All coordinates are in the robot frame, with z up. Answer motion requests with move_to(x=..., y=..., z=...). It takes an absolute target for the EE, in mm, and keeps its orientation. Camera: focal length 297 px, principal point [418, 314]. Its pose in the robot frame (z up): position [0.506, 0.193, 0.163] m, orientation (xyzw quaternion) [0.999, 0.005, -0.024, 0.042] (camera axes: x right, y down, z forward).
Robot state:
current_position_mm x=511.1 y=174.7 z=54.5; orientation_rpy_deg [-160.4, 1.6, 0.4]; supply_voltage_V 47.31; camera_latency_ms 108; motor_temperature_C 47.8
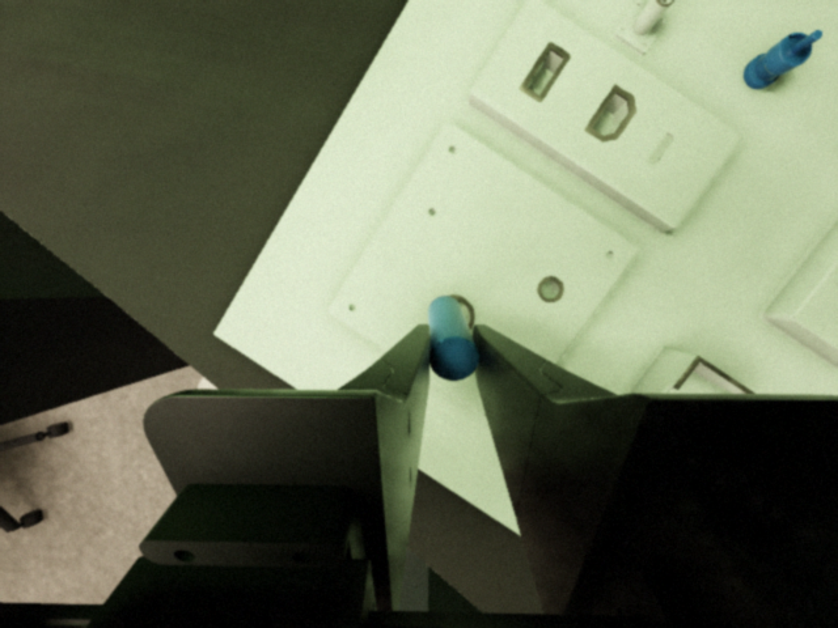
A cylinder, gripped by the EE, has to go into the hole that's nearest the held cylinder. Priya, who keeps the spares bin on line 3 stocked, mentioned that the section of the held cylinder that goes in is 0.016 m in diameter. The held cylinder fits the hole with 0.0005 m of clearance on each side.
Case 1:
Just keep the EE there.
move_to(x=511.1, y=174.7, z=54.5)

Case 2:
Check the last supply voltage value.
47.31 V
